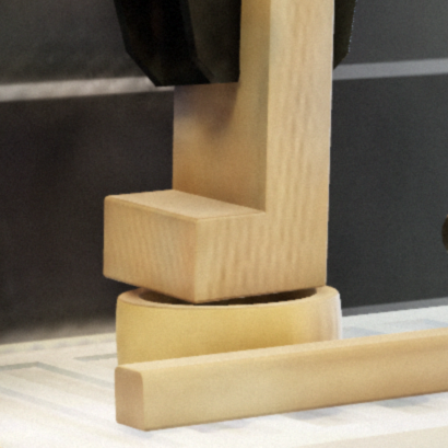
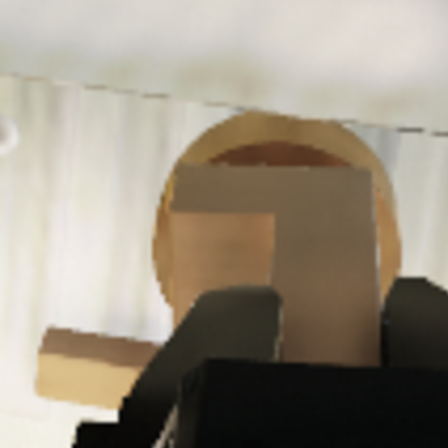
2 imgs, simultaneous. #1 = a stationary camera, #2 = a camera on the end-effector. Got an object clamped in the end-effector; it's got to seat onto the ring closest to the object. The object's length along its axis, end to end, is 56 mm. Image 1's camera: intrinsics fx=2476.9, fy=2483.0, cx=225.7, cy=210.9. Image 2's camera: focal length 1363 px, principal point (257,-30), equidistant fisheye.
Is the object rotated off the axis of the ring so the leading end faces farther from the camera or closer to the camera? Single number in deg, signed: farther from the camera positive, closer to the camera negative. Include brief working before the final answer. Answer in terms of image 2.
If it were straight, the object would be seen about 27° from end-on
It's seen about 32° from end-on
Its tail end leans 32 - 27 = 5° farther from the camera, so its leading end points closer to the camera
=> -5
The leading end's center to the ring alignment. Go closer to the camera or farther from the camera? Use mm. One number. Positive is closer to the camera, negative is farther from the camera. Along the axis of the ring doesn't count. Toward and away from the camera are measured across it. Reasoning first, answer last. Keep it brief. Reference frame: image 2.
Image 2: leading end at (273,244), ring at (276,257)
Image 1: leading end at (214,282), ring at (228,295)
Let g be the gap along the axis, d the offset away from image 2's camera, and s the offset to the right in image 2
s ≈ -0.6 mm
In image 2 it looks -2.1 mm out along the axis: 0.46 g + 0.89 d = -2.1
In image 1 it looks 2.5 mm out along the axis: 0.99 g - 0.11 d + 0.07 s = 2.5
Solving: g = 2.2 mm, d = -3.5 mm
=> -3.5
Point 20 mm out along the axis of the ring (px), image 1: (225,183)
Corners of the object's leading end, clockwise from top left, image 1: (101,277), (232,261), (327,287), (194,304)
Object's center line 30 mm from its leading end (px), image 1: (217,116)
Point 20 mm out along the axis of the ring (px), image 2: (273,320)
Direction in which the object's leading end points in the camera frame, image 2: [0.04, -0.34, 0.94]
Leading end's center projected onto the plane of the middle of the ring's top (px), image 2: (274,238)
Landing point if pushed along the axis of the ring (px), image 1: (214,294)
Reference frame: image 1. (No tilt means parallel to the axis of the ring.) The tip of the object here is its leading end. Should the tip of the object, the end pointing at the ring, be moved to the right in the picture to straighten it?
Yes
